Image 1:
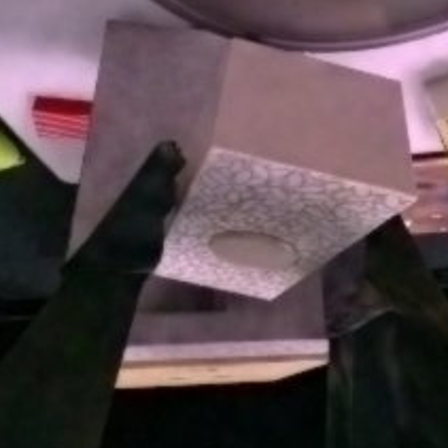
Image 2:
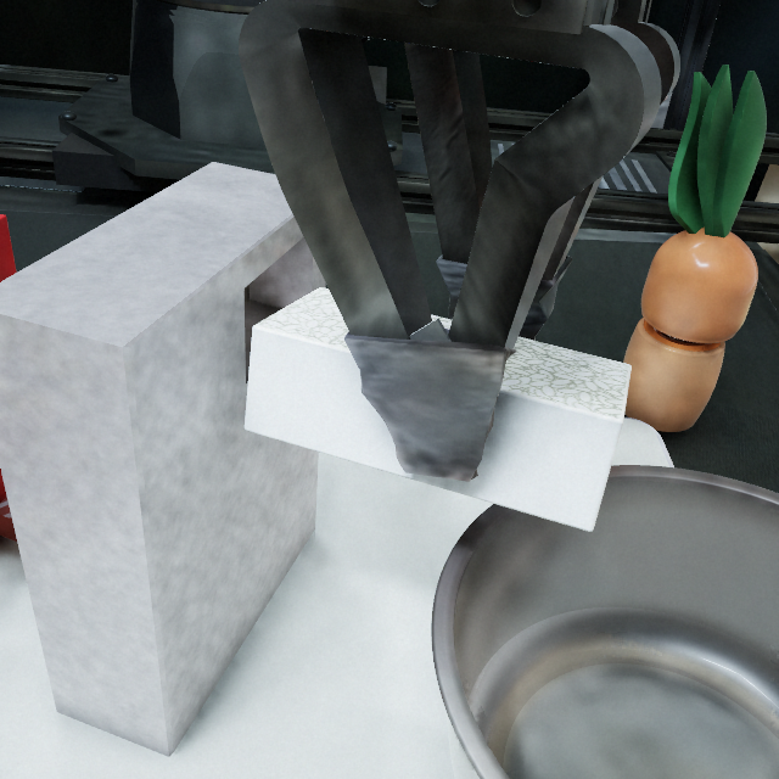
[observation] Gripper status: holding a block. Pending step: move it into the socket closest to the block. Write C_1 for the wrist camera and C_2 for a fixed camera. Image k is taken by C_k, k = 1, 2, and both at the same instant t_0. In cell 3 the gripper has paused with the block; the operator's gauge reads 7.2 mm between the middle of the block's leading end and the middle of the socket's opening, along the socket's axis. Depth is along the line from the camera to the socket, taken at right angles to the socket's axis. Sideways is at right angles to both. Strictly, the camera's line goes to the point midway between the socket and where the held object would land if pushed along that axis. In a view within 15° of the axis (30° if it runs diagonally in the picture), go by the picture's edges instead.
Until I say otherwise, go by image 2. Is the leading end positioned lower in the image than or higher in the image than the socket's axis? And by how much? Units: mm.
11 mm lower
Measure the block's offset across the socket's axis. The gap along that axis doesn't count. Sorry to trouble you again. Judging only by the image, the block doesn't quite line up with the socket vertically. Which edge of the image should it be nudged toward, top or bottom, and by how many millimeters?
Top, 11 mm
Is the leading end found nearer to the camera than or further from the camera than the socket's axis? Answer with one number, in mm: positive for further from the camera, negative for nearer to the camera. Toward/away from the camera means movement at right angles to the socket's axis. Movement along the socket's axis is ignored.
-10
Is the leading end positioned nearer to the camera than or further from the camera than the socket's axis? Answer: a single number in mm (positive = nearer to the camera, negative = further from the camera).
10
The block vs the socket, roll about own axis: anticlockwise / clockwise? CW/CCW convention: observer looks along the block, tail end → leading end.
clockwise
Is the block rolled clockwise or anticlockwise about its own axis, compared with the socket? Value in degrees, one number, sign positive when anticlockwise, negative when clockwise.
-11.3
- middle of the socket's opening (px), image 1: (164, 265)
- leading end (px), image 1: (216, 244)
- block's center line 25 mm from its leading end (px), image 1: (238, 211)
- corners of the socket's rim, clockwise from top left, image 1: (105, 222), (223, 225), (226, 311), (94, 314)
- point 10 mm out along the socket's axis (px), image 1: (168, 255)
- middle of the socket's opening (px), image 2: (281, 303)
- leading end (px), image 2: (283, 354)
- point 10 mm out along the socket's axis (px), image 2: (321, 313)
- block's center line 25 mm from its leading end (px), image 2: (393, 382)
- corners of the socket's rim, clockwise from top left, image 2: (244, 288), (313, 228), (311, 315), (245, 384)
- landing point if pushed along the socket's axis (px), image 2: (253, 346)
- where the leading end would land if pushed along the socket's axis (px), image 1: (212, 251)
